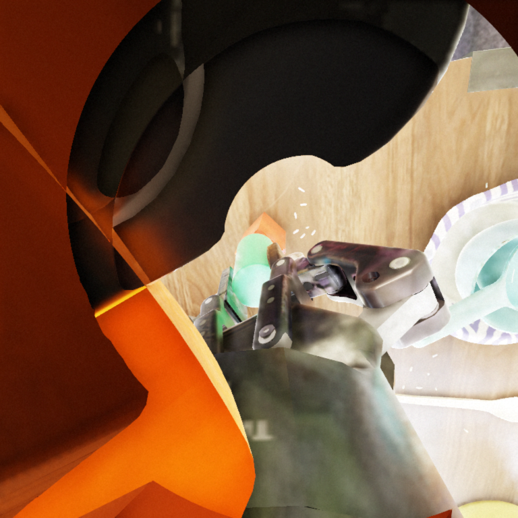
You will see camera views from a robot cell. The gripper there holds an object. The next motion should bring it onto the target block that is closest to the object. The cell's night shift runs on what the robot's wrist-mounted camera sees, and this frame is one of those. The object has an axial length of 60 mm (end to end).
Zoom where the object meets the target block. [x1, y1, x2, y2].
[200, 210, 310, 320]
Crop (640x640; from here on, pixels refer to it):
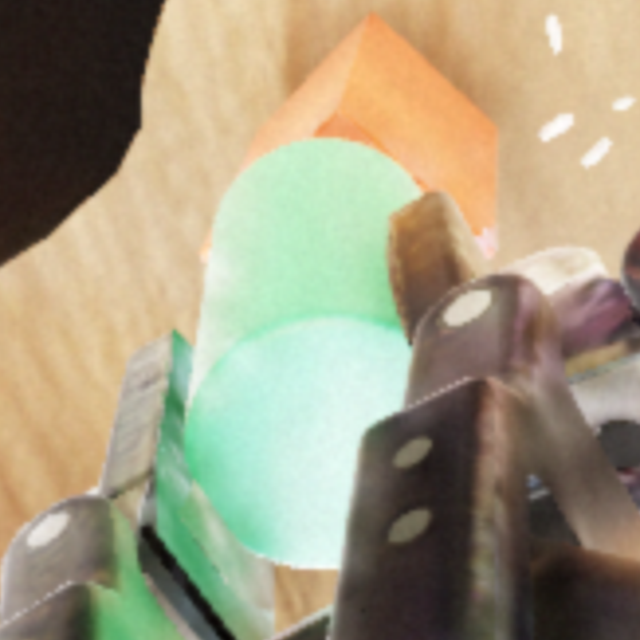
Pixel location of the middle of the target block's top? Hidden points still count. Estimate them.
(345, 254)
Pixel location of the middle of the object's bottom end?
(322, 240)
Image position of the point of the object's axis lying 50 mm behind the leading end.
(333, 411)
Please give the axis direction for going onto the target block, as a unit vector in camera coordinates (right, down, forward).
[0.09, -0.36, 0.93]
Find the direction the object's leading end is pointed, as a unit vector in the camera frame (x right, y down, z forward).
[-0.03, -0.38, 0.92]
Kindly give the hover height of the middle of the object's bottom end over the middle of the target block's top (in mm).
3.9 mm
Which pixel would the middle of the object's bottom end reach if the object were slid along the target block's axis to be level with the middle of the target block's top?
(325, 230)
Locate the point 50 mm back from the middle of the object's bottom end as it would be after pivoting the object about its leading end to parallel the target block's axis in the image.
(276, 399)
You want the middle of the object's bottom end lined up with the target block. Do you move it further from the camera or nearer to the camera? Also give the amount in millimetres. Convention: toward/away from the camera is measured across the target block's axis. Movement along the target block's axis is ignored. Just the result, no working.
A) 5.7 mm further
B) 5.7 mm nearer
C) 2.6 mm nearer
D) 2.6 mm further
D
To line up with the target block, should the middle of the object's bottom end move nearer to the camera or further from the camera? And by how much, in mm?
Further, 2.6 mm
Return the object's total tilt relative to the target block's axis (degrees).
7°
